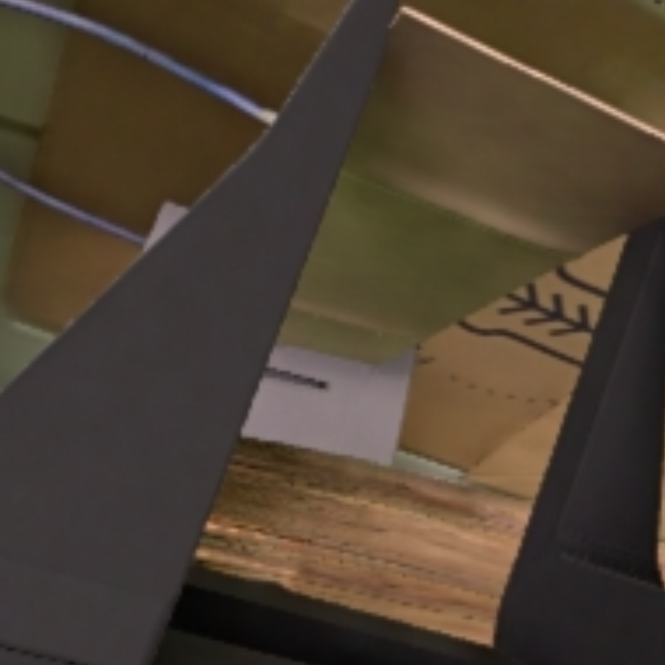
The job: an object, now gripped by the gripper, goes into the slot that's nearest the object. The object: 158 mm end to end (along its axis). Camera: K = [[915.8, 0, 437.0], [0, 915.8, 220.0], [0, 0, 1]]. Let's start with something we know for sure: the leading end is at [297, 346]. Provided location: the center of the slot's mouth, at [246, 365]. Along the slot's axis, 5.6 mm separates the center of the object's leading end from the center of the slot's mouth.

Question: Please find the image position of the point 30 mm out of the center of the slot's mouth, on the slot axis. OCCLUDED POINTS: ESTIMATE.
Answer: [266, 365]

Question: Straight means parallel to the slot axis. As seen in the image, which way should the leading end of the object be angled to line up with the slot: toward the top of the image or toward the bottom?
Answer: top

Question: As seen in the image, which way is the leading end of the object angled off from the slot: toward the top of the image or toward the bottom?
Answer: bottom

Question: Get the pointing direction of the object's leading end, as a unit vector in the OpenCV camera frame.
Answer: [-0.34, 0.30, 0.89]

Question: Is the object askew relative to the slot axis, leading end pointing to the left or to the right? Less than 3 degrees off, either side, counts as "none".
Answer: none

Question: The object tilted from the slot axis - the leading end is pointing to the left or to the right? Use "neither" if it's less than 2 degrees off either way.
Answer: neither

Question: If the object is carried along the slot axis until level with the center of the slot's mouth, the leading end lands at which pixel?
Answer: [293, 347]

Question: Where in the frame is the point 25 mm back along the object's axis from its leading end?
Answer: [318, 328]

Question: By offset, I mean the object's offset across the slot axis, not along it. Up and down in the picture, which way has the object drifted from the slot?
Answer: Up

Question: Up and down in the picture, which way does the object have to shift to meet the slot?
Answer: Down

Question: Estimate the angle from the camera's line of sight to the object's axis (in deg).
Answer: 15
